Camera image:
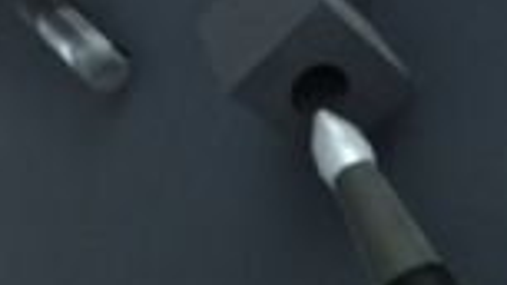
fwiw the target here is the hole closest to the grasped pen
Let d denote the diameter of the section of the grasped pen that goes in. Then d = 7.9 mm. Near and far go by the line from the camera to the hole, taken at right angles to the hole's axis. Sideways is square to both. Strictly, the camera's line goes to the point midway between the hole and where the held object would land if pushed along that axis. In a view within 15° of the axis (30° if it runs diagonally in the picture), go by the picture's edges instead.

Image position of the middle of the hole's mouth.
[319, 90]

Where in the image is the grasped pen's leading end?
[320, 114]

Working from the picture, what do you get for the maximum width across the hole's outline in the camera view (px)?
62

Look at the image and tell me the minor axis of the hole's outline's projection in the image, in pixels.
50

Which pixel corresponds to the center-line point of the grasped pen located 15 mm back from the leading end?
[360, 187]

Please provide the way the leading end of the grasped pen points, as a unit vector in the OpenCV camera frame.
[-0.38, -0.64, 0.67]

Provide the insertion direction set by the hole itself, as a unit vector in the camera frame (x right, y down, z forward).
[-0.33, -0.52, 0.79]

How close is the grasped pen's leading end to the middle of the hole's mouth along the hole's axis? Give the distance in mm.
2 mm

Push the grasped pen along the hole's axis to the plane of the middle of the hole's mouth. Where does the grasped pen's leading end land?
[316, 107]

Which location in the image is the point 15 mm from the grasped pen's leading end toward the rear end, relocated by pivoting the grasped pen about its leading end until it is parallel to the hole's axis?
[355, 175]

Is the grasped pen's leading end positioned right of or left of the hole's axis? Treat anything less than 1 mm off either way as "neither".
left

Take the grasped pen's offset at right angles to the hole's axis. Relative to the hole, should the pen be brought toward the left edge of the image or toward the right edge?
It should be brought toward the right edge.

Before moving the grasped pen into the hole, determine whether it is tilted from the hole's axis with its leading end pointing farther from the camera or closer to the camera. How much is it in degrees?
10 degrees closer

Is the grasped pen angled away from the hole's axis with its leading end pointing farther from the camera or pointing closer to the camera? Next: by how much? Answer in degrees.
10 degrees closer

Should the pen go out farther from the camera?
No

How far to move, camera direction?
2 mm toward the camera.
